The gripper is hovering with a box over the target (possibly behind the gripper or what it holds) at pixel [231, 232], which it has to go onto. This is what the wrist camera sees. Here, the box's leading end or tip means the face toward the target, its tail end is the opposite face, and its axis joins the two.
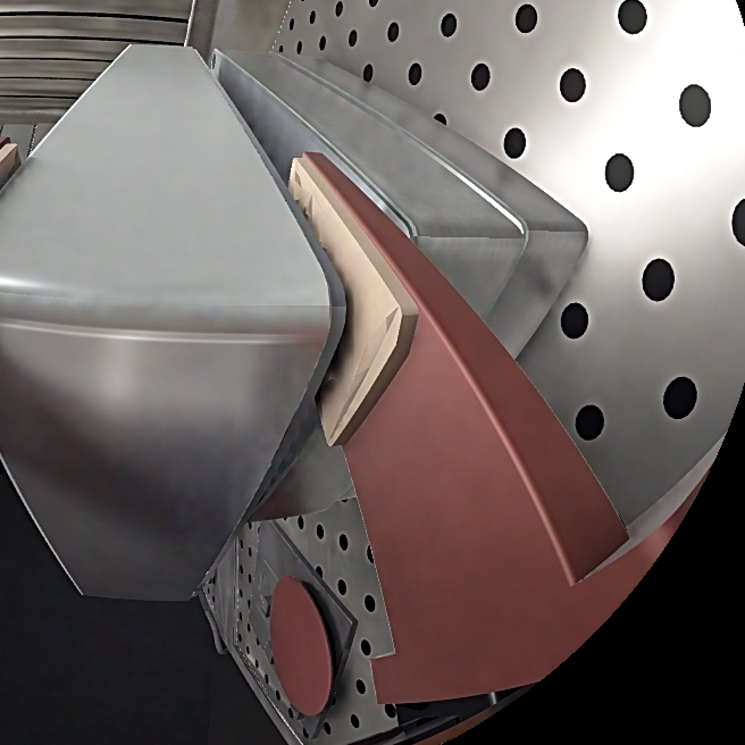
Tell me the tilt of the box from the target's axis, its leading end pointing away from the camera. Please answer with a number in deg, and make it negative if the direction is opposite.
-5
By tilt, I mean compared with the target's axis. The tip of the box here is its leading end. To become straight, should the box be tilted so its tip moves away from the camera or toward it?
It should be tilted so its tip moves away from the camera.
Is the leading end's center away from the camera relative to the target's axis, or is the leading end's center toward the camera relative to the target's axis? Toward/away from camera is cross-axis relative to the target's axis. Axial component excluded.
Toward
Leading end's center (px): [200, 258]
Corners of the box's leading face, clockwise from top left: [195, 48], [354, 304], [194, 598], [180, 252]
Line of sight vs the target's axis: 75°
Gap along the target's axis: 22.5 mm
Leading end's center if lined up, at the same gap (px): [190, 230]
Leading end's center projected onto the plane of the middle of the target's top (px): [248, 260]
